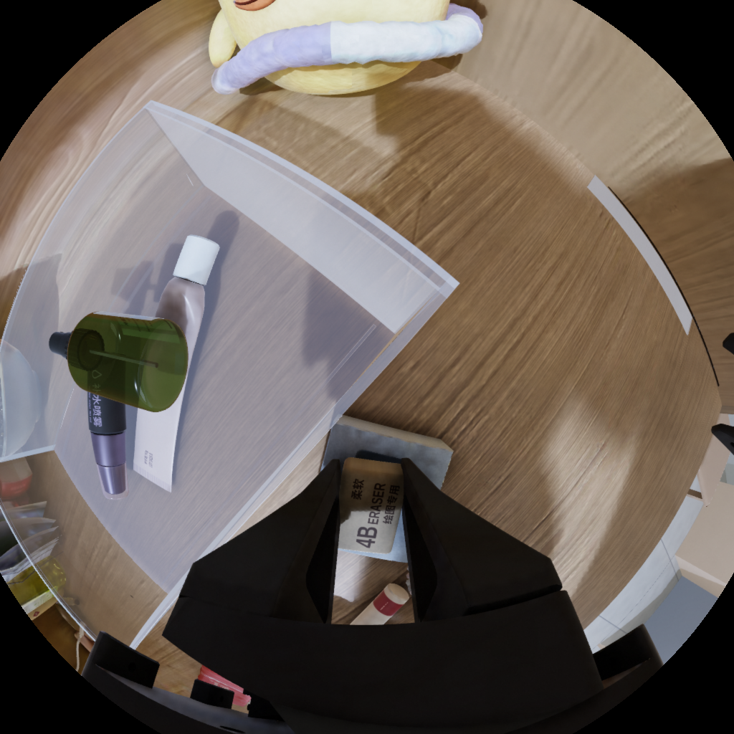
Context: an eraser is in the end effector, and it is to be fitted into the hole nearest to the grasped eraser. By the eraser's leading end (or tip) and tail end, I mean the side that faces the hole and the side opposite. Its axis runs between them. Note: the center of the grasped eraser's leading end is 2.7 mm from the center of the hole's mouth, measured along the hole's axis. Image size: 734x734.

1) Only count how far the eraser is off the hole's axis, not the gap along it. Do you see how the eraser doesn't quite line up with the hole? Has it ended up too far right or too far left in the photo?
It's ended up too far left.
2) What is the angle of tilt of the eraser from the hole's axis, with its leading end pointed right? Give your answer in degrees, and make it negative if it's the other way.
1
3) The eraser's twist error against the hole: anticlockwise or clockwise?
The twist error is anticlockwise.
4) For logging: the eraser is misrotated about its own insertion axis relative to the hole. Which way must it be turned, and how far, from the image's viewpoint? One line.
clockwise 6 degrees
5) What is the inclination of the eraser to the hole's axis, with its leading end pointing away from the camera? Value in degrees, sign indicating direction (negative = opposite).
-4
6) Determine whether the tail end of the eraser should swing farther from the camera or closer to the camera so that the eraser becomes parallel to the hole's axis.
Closer
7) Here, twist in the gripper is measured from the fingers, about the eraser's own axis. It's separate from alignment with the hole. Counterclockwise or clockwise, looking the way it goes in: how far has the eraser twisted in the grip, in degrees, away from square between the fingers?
clockwise, 10 degrees
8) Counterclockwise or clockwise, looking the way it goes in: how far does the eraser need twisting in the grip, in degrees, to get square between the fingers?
counterclockwise, 10 degrees
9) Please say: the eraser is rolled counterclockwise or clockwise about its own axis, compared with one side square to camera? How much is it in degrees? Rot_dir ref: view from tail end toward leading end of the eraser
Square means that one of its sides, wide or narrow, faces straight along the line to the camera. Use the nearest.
Clockwise, 8 degrees
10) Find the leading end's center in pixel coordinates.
[368, 499]
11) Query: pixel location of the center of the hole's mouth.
[375, 497]
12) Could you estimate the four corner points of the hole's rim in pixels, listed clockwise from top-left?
[357, 448], [416, 462], [390, 539], [335, 527]
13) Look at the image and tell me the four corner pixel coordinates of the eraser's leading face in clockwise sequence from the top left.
[345, 455], [405, 463], [389, 537], [335, 531]
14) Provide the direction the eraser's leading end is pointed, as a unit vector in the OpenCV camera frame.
[0.01, -0.05, 1.00]
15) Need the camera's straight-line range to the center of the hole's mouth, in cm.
13.1 cm
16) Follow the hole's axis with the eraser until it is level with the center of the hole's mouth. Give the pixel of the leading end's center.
[368, 497]
